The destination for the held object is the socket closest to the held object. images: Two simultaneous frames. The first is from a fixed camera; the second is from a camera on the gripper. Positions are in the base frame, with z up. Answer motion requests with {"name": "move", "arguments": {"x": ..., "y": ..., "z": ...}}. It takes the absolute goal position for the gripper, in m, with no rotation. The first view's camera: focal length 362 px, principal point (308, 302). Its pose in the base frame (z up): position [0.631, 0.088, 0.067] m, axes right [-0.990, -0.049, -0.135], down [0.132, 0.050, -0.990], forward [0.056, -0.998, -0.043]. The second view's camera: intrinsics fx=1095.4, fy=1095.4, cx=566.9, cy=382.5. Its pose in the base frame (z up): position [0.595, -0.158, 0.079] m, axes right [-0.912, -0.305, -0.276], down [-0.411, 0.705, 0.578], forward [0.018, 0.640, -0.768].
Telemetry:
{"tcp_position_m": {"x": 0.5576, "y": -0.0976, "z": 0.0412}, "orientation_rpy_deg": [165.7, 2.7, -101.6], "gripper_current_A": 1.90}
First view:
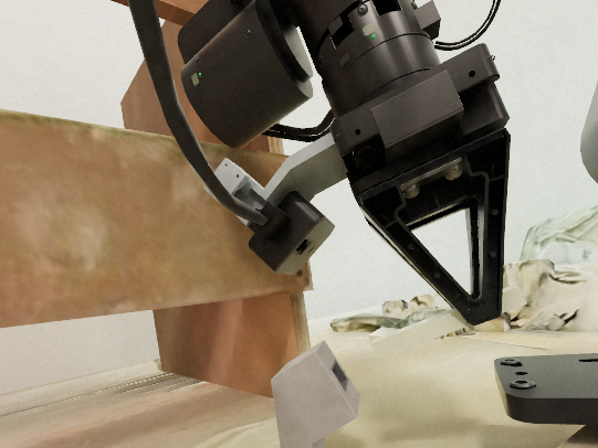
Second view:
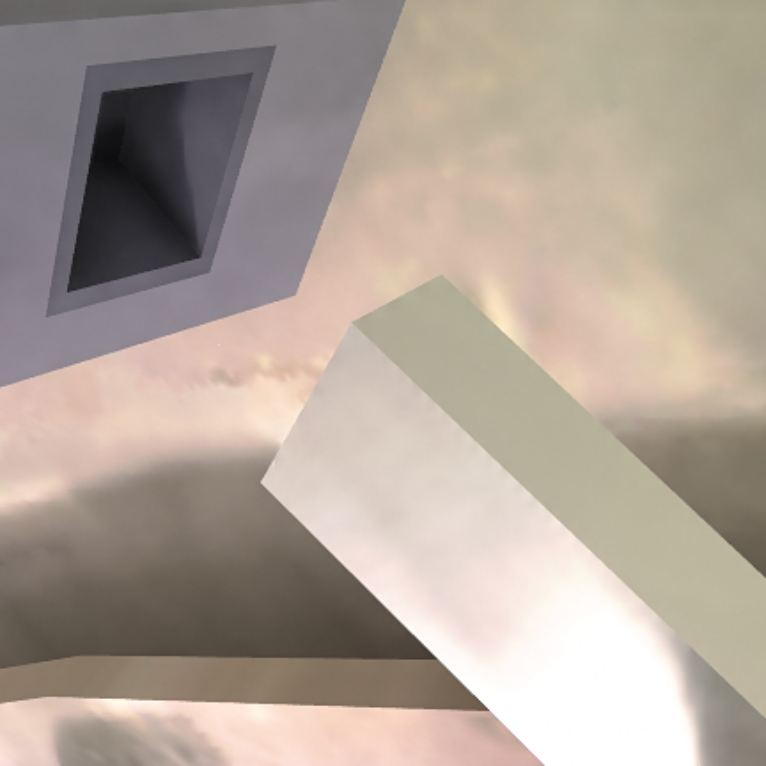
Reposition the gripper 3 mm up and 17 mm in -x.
{"name": "move", "arguments": {"x": 0.5406, "y": -0.0976, "z": 0.0442}}
